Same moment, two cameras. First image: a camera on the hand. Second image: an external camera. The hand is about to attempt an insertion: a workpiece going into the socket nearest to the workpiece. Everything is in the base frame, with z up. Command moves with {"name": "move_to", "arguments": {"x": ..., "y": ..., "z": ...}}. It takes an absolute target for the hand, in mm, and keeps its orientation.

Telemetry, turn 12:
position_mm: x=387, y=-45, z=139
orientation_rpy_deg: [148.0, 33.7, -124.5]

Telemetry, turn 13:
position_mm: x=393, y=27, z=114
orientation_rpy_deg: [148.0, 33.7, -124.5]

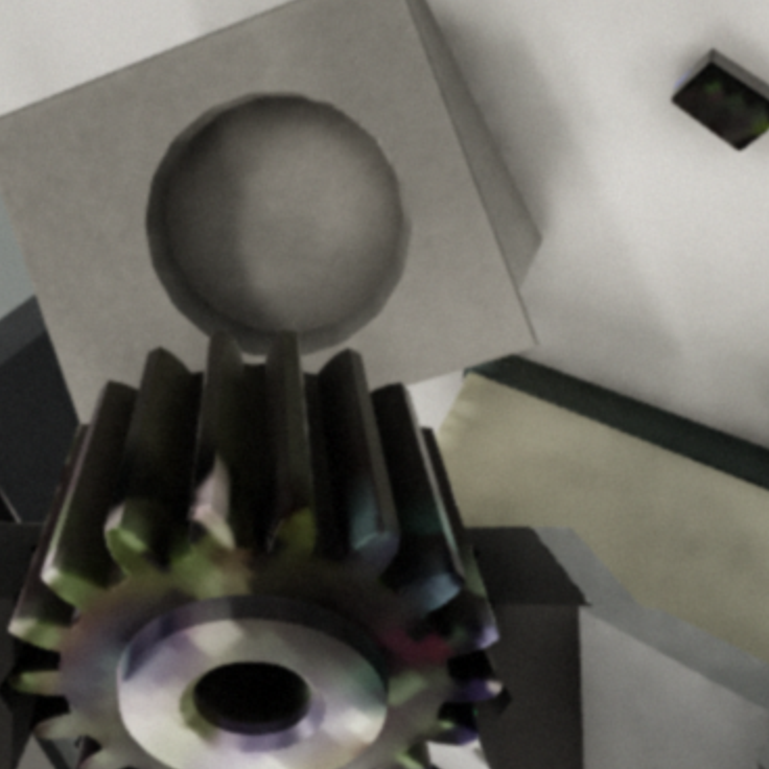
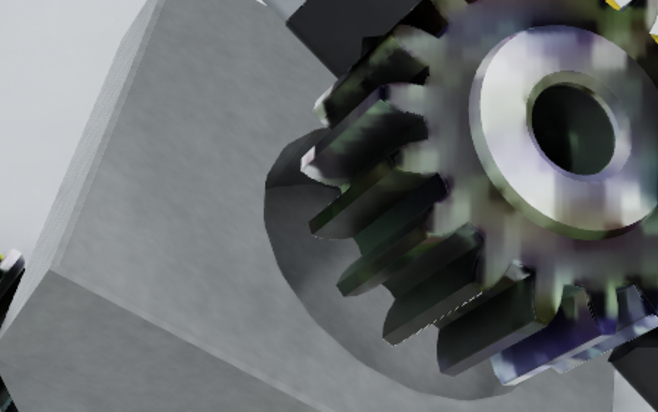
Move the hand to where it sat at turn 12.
{"name": "move_to", "arguments": {"x": 387, "y": -45, "z": 139}}

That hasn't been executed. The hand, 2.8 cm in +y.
{"name": "move_to", "arguments": {"x": 393, "y": 55, "z": 114}}
